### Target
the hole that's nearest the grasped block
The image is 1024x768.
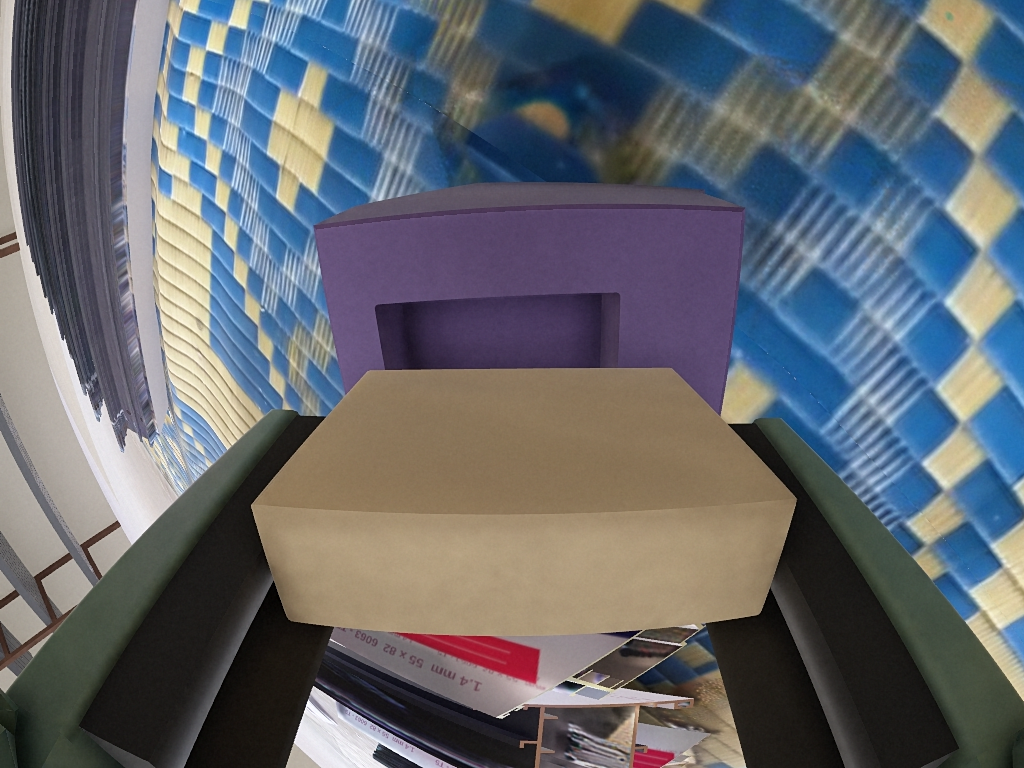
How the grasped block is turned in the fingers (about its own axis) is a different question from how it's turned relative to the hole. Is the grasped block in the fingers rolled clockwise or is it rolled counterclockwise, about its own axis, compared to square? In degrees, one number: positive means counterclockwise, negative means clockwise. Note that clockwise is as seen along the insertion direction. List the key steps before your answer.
Across its leading end, its midline runs from [382, 503] to [659, 500]
Square in the fingers, that would run from [381, 501] to [658, 502]
So it's rolled about 1° counterclockwise
Final answer: 1
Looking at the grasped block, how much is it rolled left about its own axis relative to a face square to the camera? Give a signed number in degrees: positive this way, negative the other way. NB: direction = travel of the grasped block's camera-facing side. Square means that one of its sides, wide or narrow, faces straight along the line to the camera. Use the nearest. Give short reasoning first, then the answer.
Across its leading end, its midline runs from [382, 503] to [659, 500]
Square to the camera, that would run from [382, 505] to [659, 498]
So it's rolled about 1° right
Final answer: -1
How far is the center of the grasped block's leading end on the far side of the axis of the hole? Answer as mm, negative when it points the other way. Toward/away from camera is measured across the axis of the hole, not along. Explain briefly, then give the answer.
Leading end at [520, 505], hole at [503, 406]
Gap along the axis ≈ 33.1 mm
Pushed straight in, it lands at [519, 406]
Its miss has a component of 0.5 px away from the camera
Scale that way ≈ 3.85 px/mm
Offset = 0.5 / 3.85 = 0.1 mm
Final answer: 0.1
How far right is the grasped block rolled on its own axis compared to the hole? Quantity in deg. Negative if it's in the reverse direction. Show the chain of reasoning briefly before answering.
Across its leading end, its midline runs from [382, 503] to [659, 500]
Matched to the hole, that would run from [382, 508] to [659, 495]
So it's rolled about 2° right
Final answer: 2
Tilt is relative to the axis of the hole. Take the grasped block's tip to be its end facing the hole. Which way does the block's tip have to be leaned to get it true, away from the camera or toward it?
Toward
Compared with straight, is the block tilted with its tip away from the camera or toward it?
It's tilted with its tip away from the camera.
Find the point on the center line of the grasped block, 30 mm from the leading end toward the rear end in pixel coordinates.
[524, 636]
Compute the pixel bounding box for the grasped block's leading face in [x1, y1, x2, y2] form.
[365, 367, 674, 603]
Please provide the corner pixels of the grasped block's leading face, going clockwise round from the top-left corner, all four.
[365, 370], [674, 367], [642, 601], [399, 603]
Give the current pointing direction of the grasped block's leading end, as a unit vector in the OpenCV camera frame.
[0.00, -0.32, 0.95]
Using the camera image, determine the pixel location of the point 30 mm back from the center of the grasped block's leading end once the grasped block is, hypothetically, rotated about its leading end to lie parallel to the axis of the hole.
[522, 658]
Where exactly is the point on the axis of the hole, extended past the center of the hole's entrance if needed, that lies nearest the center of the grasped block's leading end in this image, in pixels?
[499, 504]
